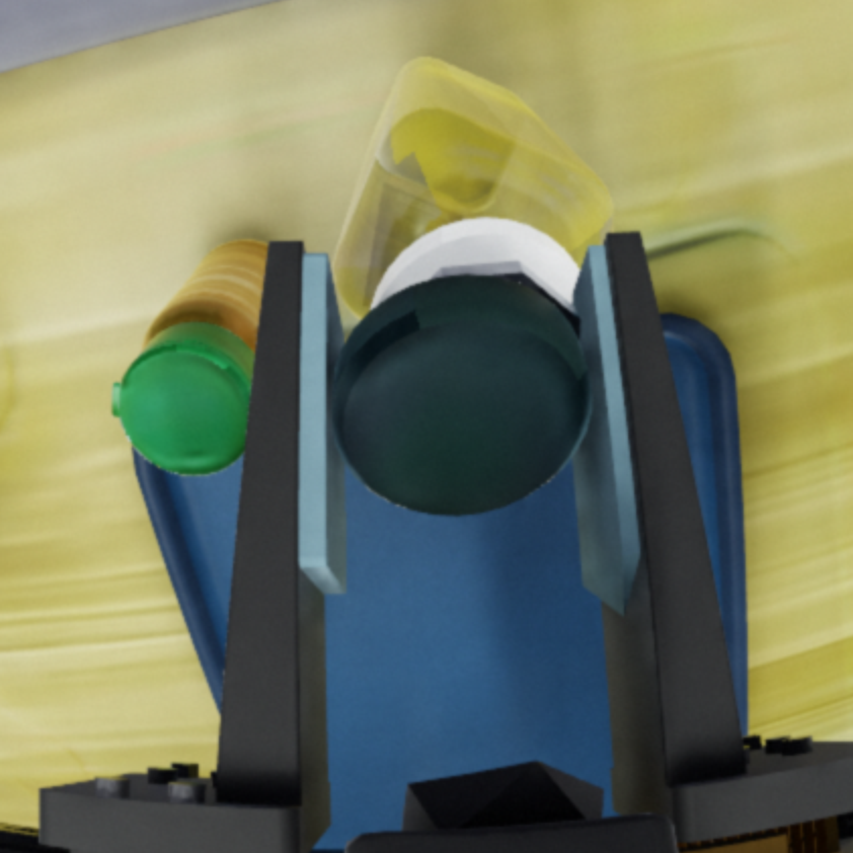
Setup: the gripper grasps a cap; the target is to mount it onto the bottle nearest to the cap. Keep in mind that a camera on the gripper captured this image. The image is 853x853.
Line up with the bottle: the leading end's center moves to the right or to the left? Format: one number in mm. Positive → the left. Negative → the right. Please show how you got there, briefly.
Leading end at (459, 385), bottle at (488, 366)
Gap along the axis ≈ 4.2 mm
Pushed straight on, it lands at (457, 372)
Its miss has a component of 31.9 px to the left
Scale that way ≈ 7.65 px/mm
Offset = 31.9 / 7.65 = 4.2 mm
So: -4.2

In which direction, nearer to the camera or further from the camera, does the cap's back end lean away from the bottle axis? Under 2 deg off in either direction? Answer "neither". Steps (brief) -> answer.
If it were straight, the cap would be seen about 23° from end-on
It's seen about 32° from end-on
Its back end leans 32 - 23 = 9° further from the camera, so its leading end points nearer to the camera
So: further

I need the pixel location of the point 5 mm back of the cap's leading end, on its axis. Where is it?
(461, 406)
